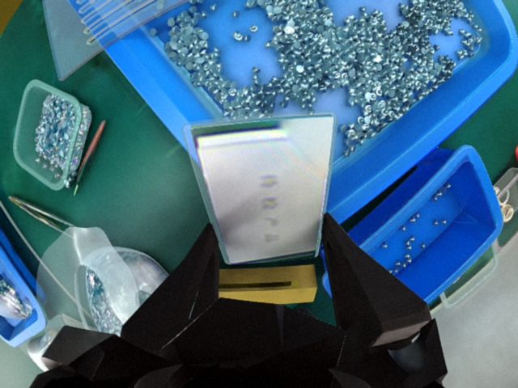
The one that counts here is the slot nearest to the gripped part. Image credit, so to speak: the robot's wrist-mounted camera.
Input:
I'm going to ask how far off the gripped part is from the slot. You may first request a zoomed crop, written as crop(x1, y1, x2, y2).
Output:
crop(200, 70, 440, 310)
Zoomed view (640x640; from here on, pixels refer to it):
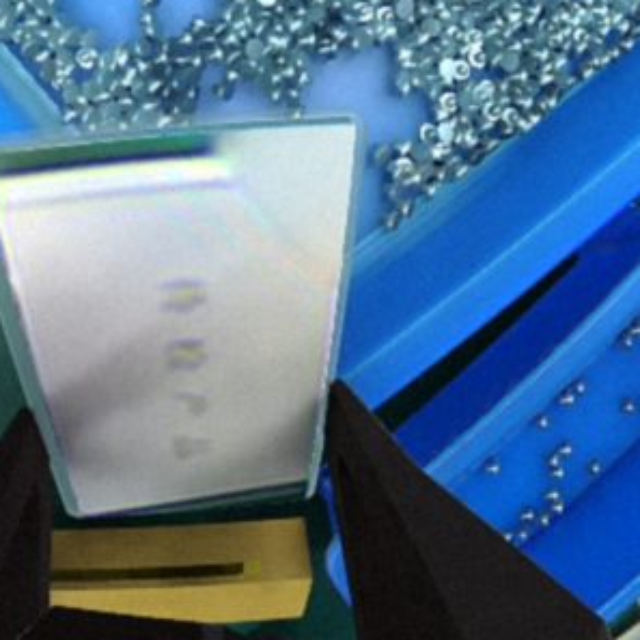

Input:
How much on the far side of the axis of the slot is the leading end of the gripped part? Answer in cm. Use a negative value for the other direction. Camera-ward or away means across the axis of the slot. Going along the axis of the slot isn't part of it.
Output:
0.18

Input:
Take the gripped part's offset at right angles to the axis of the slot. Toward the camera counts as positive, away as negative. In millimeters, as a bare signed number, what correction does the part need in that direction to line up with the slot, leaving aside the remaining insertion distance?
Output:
1.8

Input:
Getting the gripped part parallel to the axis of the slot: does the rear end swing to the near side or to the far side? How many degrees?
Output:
1.4 deg to the near side

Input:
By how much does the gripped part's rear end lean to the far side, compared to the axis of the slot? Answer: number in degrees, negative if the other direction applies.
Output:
1.4

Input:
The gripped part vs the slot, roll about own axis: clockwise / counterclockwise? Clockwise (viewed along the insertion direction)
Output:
counterclockwise

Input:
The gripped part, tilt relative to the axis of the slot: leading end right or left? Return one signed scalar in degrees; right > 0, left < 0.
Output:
-0.5

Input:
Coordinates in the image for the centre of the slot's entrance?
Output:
[132, 574]

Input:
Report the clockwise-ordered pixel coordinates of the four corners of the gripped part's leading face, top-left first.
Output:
[70, 510], [310, 491], [312, 501], [70, 520]

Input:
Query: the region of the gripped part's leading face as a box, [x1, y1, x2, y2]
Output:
[70, 491, 312, 520]

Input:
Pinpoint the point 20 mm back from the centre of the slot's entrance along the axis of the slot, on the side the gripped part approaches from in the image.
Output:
[123, 542]

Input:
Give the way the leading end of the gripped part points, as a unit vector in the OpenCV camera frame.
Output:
[0.08, 0.70, 0.71]

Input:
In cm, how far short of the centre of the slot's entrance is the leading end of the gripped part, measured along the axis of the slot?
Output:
2.80 cm

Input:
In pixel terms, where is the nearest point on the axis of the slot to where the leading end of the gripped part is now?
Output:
[119, 527]

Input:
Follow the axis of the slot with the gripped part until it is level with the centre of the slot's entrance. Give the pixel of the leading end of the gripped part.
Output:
[195, 556]

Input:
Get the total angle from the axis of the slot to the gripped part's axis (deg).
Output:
1.5
